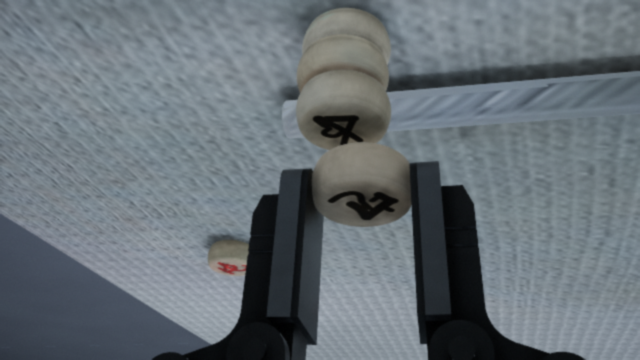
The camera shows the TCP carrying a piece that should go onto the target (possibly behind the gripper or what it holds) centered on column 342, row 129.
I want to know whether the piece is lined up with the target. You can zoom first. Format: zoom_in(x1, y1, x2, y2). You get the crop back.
zoom_in(220, 30, 430, 240)
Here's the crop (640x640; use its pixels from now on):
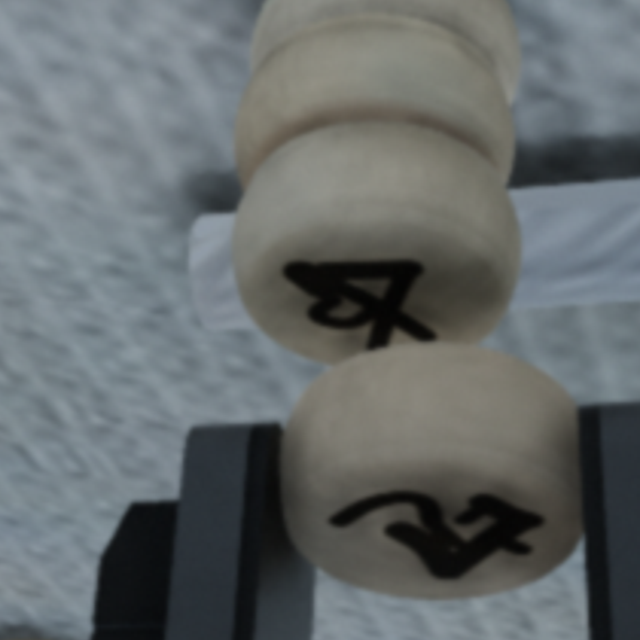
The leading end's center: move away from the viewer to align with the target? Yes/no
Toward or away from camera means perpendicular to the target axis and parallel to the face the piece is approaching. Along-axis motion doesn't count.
Yes
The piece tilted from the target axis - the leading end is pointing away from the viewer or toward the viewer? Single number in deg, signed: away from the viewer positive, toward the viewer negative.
+1.1
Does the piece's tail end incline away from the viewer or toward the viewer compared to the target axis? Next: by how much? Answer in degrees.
Toward, 1.1 degrees
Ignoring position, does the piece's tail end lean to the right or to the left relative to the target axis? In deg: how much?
Right, 0.4 degrees
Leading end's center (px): (435, 418)
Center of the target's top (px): (373, 303)
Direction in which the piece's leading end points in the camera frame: [0.05, -0.85, 0.53]
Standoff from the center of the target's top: 13 mm
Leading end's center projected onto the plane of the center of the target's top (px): (439, 292)
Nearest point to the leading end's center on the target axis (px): (366, 428)
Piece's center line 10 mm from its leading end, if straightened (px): (432, 525)
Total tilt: 1.2 degrees
